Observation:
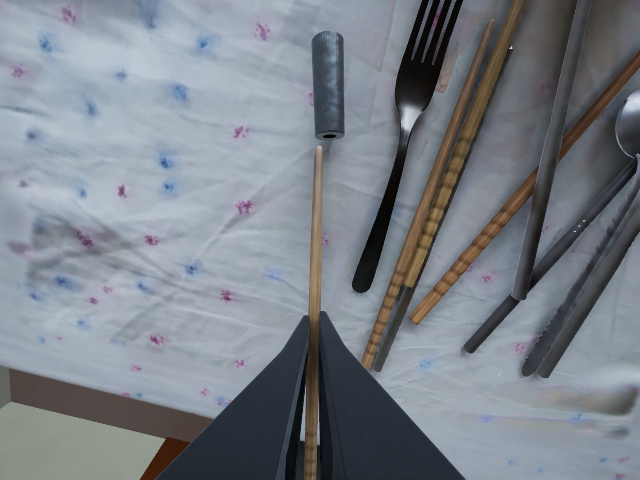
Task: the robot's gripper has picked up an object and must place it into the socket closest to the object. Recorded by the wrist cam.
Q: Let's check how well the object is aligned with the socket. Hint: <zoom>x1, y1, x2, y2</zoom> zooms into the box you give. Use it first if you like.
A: <zoom>250, 100, 370, 220</zoom>
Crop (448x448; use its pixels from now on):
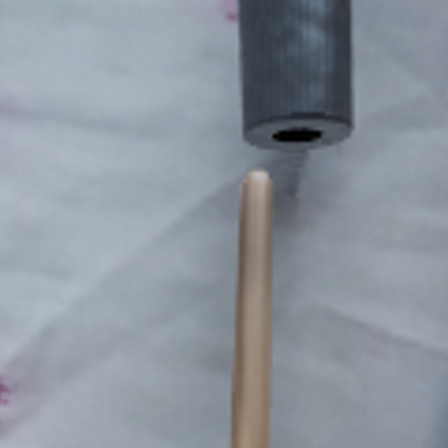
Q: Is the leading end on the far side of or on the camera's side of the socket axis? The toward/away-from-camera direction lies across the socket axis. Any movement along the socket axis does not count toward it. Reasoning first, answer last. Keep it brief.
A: Leading end at (257, 173), socket at (297, 135)
Gap along the axis ≈ 5.2 mm
Pushed straight in, it lands at (255, 125)
Its miss has a component of 12.4 px towards the camera
Scale that way ≈ 2.4 px/mm
Offset = 12.4 / 2.4 = 5.2 mm
So: Camera's side
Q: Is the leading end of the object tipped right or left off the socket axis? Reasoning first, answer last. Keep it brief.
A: Leading end at (257, 173)
30 mm back along its center line: (250, 428)
If it were straight, that would be at (266, 427)
The difference has a component of 15.2 px left
At about 7.91 px/mm, that's 15.2 / 7.91 = 1.9 mm
Its rear end leans asin(1.9 / 30) = 4° that way, so its leading end points right
So: Right
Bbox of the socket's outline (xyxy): [272, 128, 323, 142]
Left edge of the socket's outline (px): (271, 137)
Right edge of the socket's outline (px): (323, 134)
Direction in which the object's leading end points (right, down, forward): [0.03, -0.99, -0.16]
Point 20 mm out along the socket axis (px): (302, 304)
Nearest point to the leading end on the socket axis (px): (299, 181)
